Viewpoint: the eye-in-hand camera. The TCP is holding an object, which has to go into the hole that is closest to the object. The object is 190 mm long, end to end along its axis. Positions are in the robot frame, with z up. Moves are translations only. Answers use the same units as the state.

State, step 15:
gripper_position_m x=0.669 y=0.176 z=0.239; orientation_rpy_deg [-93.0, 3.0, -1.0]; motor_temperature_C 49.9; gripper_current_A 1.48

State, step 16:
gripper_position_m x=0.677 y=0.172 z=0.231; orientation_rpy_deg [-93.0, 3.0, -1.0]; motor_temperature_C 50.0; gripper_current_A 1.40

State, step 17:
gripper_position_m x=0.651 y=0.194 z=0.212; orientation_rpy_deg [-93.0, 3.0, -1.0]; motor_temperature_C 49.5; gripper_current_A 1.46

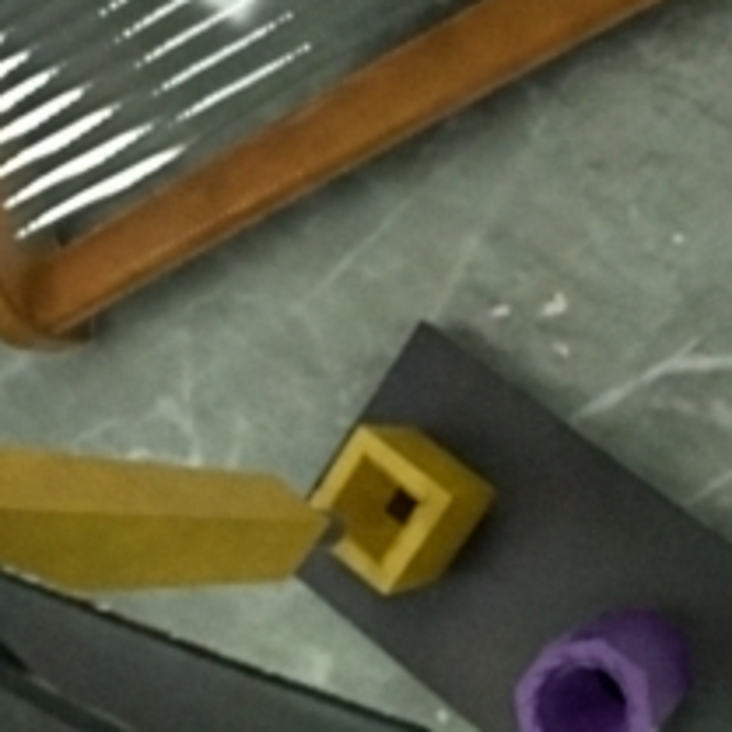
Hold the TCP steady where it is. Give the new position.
x=0.651 y=0.194 z=0.212
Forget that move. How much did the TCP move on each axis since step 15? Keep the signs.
x=-0.018 y=0.018 z=-0.027
